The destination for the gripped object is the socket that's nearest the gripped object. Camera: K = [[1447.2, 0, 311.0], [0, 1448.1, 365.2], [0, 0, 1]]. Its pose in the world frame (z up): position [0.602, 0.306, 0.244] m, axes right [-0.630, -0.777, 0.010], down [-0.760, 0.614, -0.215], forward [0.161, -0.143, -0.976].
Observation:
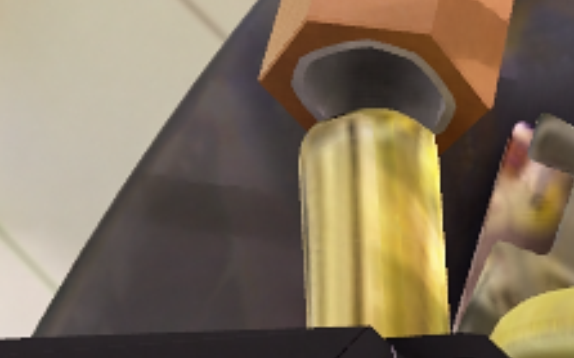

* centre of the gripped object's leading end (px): [365, 116]
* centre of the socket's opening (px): [373, 95]
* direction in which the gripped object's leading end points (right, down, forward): [-0.05, -0.98, 0.18]
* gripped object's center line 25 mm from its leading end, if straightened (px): [326, 275]

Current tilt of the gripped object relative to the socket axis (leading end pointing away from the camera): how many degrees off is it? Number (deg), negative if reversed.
-15.4

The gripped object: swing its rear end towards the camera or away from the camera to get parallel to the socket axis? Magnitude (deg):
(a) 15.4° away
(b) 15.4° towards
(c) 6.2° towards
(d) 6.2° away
b

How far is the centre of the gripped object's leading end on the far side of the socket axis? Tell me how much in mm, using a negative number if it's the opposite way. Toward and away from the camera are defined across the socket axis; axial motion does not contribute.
-0.3

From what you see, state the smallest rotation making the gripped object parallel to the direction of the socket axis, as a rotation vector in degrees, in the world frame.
[10, 13, -15]

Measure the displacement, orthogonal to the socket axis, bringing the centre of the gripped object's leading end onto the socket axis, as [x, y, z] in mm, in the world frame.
[-0.3, -0.1, -0.3]

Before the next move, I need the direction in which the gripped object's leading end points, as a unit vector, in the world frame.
[0.81, -0.59, 0.03]

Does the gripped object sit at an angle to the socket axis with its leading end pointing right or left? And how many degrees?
left, 16.4°
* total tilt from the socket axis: 22.3°
